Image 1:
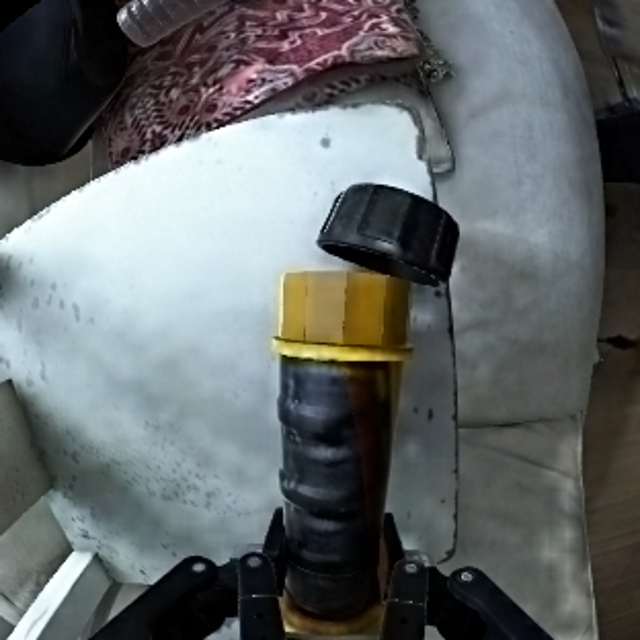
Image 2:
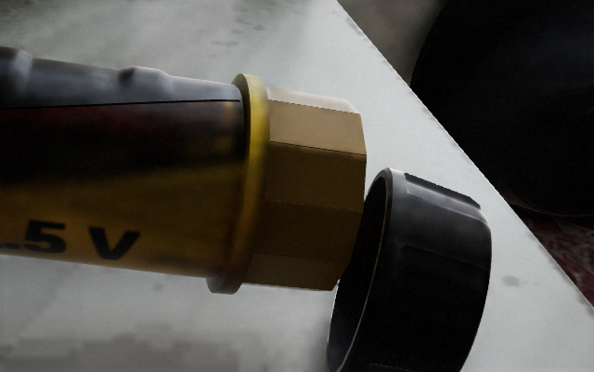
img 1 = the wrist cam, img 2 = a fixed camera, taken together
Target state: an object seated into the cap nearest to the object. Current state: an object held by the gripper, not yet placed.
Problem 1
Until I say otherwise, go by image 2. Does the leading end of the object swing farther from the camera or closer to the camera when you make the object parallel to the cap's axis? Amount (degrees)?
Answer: Closer, 12 degrees
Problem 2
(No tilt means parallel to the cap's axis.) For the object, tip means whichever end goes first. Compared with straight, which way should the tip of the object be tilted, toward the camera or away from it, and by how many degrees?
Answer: Toward the camera, 12°
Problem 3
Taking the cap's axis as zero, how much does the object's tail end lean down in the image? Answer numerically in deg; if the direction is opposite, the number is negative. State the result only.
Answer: 8
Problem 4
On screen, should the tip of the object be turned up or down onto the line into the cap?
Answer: down
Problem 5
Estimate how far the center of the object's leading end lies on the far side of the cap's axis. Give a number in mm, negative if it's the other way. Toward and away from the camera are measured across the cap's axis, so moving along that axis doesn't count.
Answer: 0.9
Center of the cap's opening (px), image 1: [381, 265]
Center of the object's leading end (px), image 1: [347, 278]
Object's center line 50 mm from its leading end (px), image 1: [339, 415]
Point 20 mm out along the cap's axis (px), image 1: [364, 313]
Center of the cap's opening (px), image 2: [355, 273]
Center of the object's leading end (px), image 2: [331, 196]
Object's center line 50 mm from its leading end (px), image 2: [117, 169]
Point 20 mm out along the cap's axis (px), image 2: [273, 251]
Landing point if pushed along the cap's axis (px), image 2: [372, 207]
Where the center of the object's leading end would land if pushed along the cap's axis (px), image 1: [356, 252]
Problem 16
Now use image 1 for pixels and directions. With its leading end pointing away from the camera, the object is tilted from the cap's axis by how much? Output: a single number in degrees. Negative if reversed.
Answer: 0
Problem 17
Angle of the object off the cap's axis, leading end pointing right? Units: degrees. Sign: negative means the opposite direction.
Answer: -15
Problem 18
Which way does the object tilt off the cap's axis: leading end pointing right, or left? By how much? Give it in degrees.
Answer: Left, 15 degrees
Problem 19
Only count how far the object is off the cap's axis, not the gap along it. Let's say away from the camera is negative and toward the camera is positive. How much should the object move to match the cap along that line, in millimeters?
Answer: -12.5 mm
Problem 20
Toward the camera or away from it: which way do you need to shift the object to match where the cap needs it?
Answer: Away
